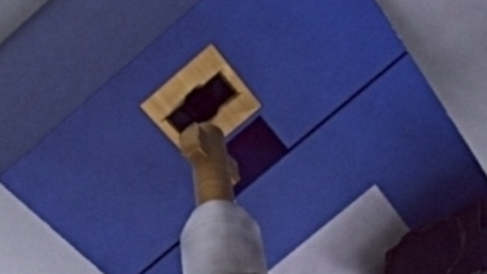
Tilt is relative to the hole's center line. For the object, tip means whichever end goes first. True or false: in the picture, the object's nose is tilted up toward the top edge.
True

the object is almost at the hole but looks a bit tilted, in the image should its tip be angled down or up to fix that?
its tip should be angled down.

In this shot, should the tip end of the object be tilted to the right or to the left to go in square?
It should be tilted to the left.

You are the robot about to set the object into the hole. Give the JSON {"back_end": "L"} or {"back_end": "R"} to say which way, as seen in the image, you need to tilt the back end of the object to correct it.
{"back_end": "R"}

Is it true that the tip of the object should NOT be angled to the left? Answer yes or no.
no

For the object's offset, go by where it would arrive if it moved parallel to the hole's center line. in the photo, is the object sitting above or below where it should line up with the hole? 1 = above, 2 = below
1

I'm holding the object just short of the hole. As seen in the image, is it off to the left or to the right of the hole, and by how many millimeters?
To the left, 5.4 mm

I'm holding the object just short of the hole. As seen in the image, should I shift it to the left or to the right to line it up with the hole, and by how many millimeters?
To the right, 5.4 mm

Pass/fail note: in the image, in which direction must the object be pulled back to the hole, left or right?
Right
